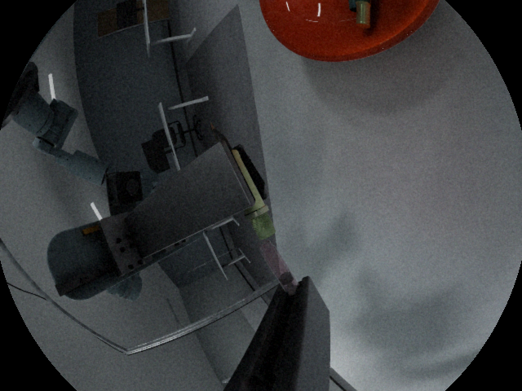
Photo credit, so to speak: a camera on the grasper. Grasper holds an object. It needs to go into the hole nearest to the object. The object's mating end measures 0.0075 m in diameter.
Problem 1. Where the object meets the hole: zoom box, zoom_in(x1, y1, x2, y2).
zoom_in(210, 210, 310, 310)
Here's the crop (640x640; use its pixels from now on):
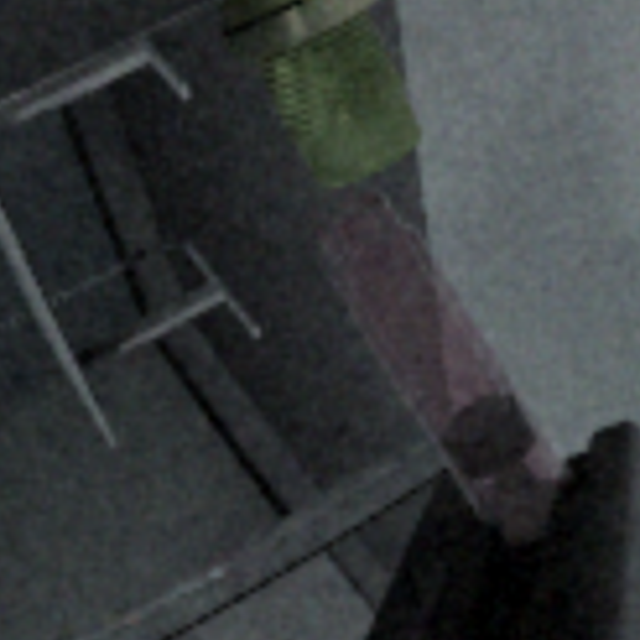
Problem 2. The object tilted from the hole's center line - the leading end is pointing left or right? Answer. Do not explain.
left
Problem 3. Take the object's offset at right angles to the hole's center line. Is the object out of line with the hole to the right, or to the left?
left
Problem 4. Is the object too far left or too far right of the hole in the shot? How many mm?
Left, 3 mm
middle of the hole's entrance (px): (372, 161)
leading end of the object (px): (348, 212)
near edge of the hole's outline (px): (377, 170)
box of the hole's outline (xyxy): [326, 138, 417, 185]
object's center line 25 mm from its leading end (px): (509, 469)
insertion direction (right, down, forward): [-0.44, -0.90, 0.01]
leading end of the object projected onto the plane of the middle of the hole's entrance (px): (332, 180)
